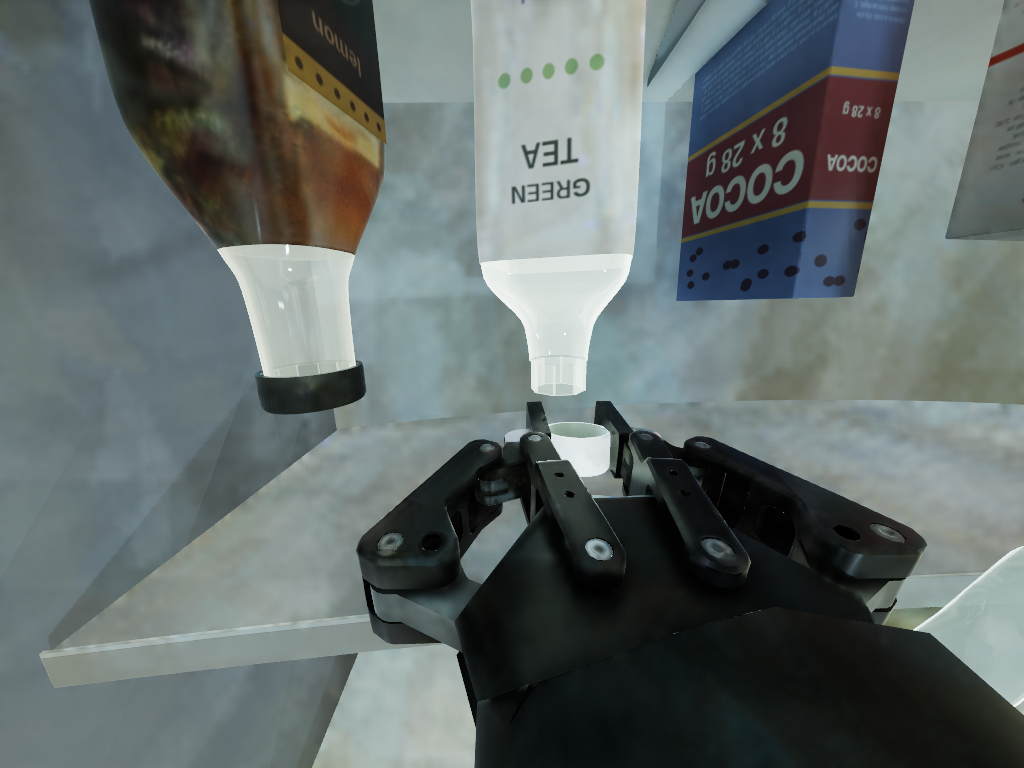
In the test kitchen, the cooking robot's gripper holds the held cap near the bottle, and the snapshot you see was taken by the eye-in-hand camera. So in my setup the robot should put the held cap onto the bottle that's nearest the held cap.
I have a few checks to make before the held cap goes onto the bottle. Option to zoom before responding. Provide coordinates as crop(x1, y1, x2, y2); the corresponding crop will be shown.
crop(480, 310, 670, 500)
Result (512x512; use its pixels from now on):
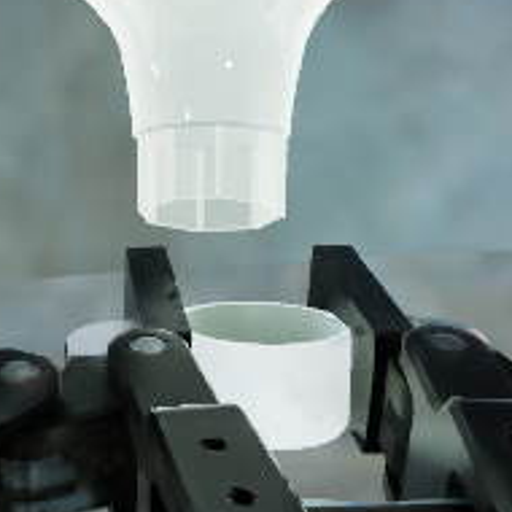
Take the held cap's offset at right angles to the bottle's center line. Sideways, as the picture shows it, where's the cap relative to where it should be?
Too far right
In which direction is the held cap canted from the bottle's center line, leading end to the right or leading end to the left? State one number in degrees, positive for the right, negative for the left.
0
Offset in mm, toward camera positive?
5.1 mm
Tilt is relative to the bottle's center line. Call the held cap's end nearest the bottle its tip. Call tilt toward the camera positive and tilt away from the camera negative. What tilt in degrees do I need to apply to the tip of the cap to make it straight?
+7°
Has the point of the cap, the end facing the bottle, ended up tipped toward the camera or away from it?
Away from it
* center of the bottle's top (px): (209, 212)
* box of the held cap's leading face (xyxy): [168, 301, 352, 347]
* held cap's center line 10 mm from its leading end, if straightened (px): (257, 376)
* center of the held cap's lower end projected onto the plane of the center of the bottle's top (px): (261, 221)
